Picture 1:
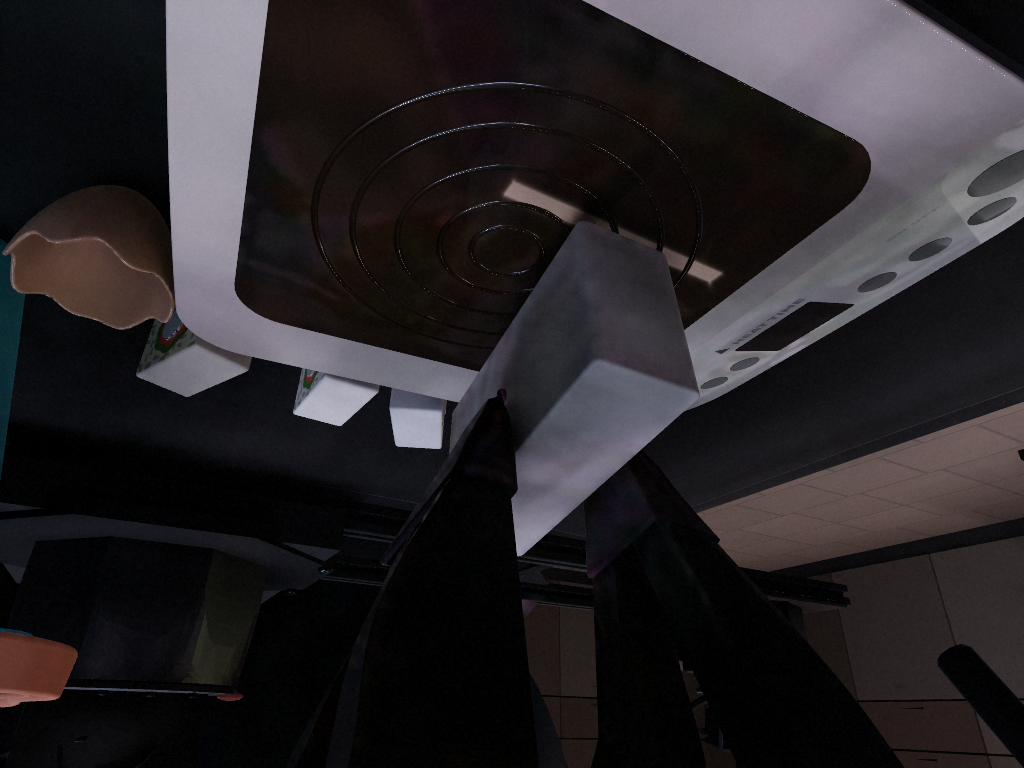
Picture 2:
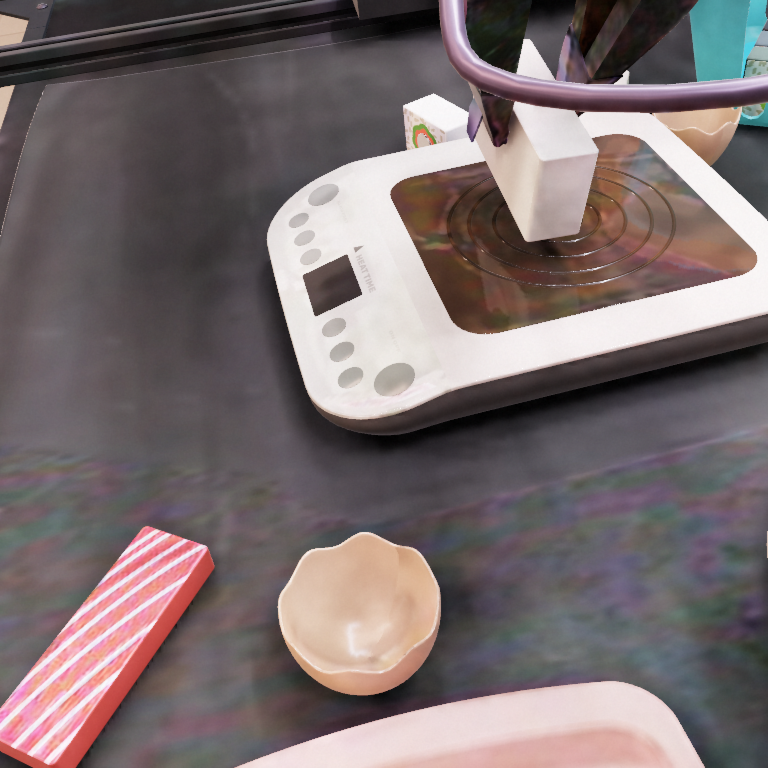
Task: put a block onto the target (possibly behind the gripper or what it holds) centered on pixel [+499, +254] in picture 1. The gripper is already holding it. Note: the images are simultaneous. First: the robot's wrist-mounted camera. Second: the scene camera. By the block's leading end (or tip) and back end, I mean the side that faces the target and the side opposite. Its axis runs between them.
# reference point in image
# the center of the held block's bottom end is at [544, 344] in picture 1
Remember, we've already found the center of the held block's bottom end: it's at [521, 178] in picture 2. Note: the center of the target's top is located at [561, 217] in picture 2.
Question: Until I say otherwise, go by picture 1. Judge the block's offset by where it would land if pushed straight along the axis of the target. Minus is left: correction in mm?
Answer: -11 mm

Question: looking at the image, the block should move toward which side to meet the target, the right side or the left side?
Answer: the left side

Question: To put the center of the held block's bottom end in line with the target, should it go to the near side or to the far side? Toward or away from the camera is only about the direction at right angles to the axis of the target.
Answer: near side

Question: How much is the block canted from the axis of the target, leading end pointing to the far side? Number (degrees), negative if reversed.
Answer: 11.8
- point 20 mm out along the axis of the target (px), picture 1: [497, 326]
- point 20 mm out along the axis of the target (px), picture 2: [562, 171]
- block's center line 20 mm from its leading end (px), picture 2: [528, 134]
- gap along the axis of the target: 18 mm
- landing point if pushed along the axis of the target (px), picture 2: [521, 217]
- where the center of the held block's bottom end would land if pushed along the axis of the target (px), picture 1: [544, 283]
